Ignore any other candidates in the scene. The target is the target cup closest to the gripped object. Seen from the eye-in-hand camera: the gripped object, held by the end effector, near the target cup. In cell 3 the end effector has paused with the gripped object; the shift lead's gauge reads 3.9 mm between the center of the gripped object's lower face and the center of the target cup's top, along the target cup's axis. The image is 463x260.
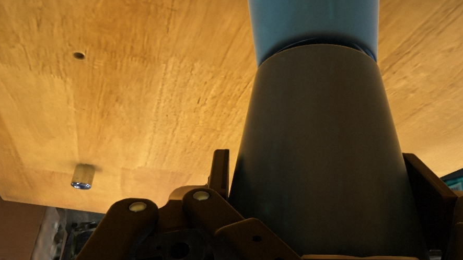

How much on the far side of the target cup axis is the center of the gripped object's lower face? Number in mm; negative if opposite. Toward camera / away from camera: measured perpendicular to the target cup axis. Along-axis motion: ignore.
-6.1
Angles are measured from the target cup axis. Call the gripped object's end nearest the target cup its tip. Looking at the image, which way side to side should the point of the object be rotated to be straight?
Left
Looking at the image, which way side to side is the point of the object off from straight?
Right
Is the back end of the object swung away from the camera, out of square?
Yes
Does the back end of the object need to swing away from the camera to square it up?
No
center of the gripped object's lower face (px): [315, 76]
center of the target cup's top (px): [316, 77]
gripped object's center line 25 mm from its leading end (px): [316, 127]
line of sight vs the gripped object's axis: 60 degrees
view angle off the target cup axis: 54 degrees
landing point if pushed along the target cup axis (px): [315, 70]
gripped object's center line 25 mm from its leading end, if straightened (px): [318, 125]
